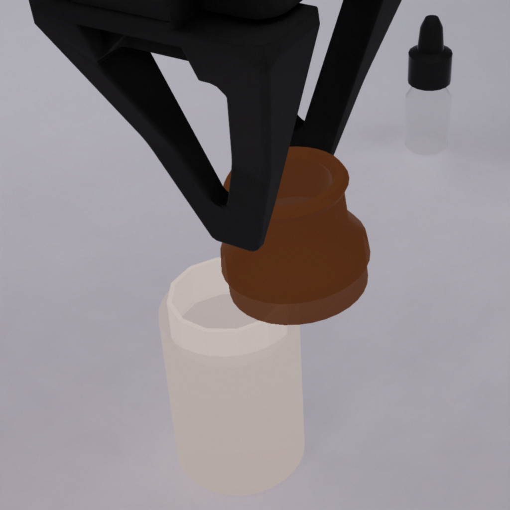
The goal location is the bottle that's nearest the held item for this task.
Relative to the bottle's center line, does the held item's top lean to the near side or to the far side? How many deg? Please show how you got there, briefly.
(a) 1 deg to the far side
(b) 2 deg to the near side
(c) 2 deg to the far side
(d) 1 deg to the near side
If it were straight, the held item would be seen about 51° from end-on
It's seen about 53° from end-on
Its top leans 53 - 51 = 2° to the far side, so its bottom points to the near side
So: c
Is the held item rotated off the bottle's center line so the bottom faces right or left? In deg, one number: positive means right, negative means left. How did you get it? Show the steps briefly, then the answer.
Bottom at [298, 280]
30 mm back along its center line: [286, 189]
If it were straight, that would be at [294, 191]
The difference has a component of 8.4 px left
At about 3.82 px/mm, that's 8.4 / 3.82 = 2.2 mm
Its top leans asin(2.2 / 30) = 4° that way, so its bottom points right
So: 4
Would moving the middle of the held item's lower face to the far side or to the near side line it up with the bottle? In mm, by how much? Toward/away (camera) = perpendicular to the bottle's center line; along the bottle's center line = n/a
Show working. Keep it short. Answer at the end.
Bottom at [298, 280], bottle at [227, 293]
Gap along the axis ≈ 9.3 mm
Pushed straight on, it lands at [299, 306]
Its miss has a component of 17.8 px to the near side
Scale that way ≈ 2.23 px/mm
Offset = 17.8 / 2.23 = 8.0 mm
So: far side, 8.0 mm
